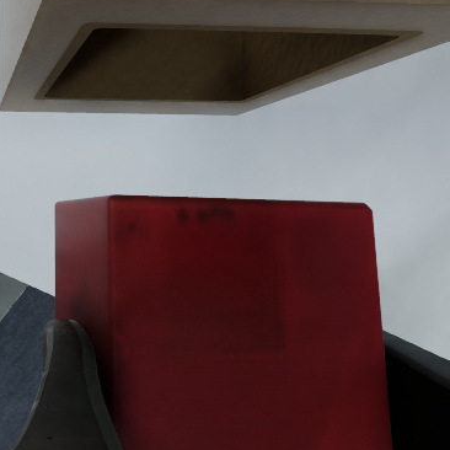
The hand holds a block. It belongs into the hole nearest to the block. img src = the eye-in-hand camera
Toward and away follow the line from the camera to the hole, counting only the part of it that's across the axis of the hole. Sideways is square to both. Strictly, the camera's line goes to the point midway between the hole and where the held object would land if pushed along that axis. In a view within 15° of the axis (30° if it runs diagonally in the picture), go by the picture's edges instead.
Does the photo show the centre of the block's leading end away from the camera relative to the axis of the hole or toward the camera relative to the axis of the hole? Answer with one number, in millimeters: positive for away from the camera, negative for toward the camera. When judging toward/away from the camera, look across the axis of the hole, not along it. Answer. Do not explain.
+4.7

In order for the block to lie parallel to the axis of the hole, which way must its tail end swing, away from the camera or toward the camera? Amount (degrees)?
0.0°

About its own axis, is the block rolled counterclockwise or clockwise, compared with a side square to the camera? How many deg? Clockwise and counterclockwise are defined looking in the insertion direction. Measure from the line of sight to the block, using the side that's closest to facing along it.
clockwise, 23.7°

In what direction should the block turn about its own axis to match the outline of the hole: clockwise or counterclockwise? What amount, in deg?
counterclockwise, 0.6°

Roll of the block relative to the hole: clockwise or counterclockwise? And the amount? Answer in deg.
clockwise, 0.6°

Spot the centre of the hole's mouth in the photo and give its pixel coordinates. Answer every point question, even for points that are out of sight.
(185, 73)

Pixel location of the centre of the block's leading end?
(186, 199)

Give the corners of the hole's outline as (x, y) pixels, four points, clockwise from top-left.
(94, 27), (408, 34), (240, 101), (42, 97)

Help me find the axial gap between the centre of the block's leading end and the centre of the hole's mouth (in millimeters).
26.9 mm

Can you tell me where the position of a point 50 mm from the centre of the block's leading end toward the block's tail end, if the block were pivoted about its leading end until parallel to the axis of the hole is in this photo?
(190, 433)

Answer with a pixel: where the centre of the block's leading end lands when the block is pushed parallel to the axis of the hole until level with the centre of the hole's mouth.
(185, 78)

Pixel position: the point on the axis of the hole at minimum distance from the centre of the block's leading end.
(186, 198)

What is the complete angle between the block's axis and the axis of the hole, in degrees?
0.4°
